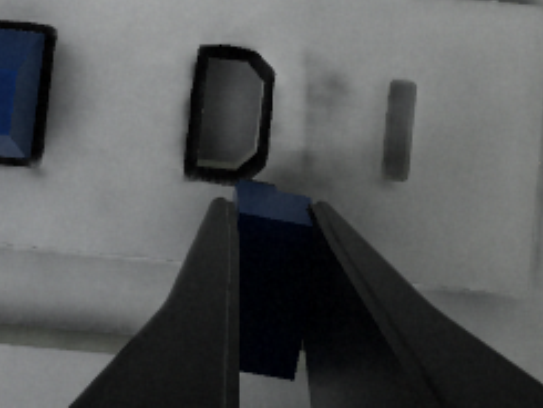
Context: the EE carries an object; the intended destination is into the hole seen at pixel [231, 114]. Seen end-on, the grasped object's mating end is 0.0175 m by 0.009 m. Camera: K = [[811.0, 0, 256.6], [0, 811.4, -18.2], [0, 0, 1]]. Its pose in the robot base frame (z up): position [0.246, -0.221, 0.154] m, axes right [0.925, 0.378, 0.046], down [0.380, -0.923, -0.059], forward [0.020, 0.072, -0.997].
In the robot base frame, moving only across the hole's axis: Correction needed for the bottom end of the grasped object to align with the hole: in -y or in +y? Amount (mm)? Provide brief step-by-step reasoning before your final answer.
Move right ≈ -3.8 mm, along [0.93, 0.38, 0.00]
Move down in the image ≈ -18.9 mm, along [0.38, -0.93, 0.00]
y: -3.8 × 0.38 + -18.9 × -0.93 = 16.1 mm
Answer: +y, 16.1 mm
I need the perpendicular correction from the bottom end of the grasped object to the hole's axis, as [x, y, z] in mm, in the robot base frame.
[-10.6, 16.0, 0.0]
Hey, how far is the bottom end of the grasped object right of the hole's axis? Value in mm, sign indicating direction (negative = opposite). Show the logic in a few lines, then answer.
Leading end at (255, 235), hole at (231, 114)
Gap along the axis ≈ 5.2 mm
Pushed straight in, it lands at (253, 227)
Its miss has a component of 22.2 px right
Scale that way ≈ 5.9 px/mm
Offset = 22.2 / 5.9 = 3.8 mm
Answer: 3.8
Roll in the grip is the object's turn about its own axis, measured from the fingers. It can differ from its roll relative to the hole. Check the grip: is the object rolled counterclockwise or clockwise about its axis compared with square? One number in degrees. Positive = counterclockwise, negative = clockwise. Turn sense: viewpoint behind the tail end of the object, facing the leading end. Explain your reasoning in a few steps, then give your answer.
Across its leading end, its midline runs from (227, 230) to (282, 240)
Square in the fingers, that would run from (227, 234) to (282, 236)
So it's rolled about 8° clockwise
Answer: -8
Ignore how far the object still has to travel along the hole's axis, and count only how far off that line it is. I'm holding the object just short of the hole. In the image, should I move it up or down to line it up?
up
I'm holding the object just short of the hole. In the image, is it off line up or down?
down
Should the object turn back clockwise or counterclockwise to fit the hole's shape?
counterclockwise
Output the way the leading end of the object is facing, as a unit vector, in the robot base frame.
[-0.05, 0.06, -1.00]
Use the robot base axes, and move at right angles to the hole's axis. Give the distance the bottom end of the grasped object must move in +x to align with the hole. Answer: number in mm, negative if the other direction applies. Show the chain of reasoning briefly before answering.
Move right ≈ -3.8 mm, along [0.93, 0.38, 0.00]
Move down in the image ≈ -18.9 mm, along [0.38, -0.93, 0.00]
x: -3.8 × 0.93 + -18.9 × 0.38 = -10.7 mm
Answer: -10.7
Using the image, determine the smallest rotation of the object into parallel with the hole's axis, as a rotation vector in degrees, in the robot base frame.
[-4, -3, 0]
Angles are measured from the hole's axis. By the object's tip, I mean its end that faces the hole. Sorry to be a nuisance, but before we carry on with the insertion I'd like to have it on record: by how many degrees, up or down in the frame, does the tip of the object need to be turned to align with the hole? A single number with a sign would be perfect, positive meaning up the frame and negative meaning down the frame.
-4°
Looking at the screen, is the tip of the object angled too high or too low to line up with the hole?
Too high
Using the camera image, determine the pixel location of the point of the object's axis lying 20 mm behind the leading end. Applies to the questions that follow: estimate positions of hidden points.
(264, 282)
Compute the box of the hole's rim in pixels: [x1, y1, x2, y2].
[197, 57, 263, 170]
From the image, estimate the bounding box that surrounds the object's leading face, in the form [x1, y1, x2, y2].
[218, 177, 289, 288]
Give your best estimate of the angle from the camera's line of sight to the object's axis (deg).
19 degrees
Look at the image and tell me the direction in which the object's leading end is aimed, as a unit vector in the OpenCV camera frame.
[-0.07, -0.02, 1.00]
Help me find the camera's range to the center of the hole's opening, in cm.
14.0 cm
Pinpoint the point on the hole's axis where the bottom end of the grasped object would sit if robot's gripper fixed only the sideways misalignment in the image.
(232, 118)
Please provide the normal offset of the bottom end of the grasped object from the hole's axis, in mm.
19.2 mm
